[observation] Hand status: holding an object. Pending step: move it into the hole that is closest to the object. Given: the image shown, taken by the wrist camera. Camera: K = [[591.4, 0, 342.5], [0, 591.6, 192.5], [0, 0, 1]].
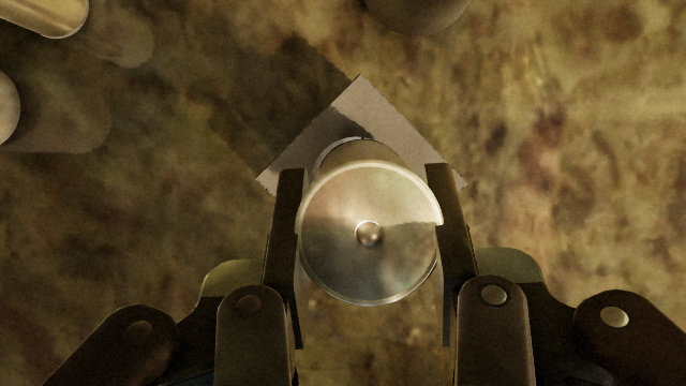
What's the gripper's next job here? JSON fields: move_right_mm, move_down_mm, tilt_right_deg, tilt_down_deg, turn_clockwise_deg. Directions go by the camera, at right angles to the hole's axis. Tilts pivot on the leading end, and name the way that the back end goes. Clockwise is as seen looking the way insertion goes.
{"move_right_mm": -2.1, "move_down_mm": -0.2, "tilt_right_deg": 0, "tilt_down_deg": -5, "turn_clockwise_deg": 0}
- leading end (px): (362, 185)
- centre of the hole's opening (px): (356, 183)
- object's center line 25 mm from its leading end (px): (363, 195)
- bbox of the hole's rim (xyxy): [310, 136, 402, 229]
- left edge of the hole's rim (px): (310, 183)
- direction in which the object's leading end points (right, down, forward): [0.02, -0.14, 0.99]
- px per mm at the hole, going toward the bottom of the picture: 2.8
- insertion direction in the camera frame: [0.02, -0.06, 1.00]
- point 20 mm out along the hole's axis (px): (356, 185)
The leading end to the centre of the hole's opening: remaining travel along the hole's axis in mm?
Can't tell exactly when looking along the axis: about 2 to 24 mm. A side view would settle it.
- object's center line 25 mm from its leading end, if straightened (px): (363, 188)
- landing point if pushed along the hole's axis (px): (362, 183)
